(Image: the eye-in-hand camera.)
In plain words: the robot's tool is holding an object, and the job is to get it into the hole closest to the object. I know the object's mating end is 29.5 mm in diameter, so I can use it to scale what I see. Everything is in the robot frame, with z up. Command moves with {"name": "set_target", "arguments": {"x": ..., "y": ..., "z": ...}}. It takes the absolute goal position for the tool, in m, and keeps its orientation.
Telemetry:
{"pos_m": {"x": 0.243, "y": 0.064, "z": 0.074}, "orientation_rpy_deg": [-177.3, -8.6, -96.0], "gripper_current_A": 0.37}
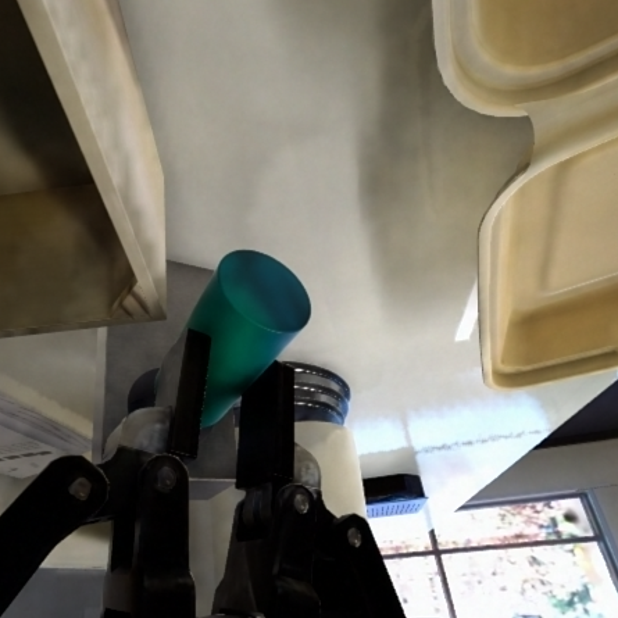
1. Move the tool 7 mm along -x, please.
{"name": "set_target", "arguments": {"x": 0.236, "y": 0.064, "z": 0.074}}
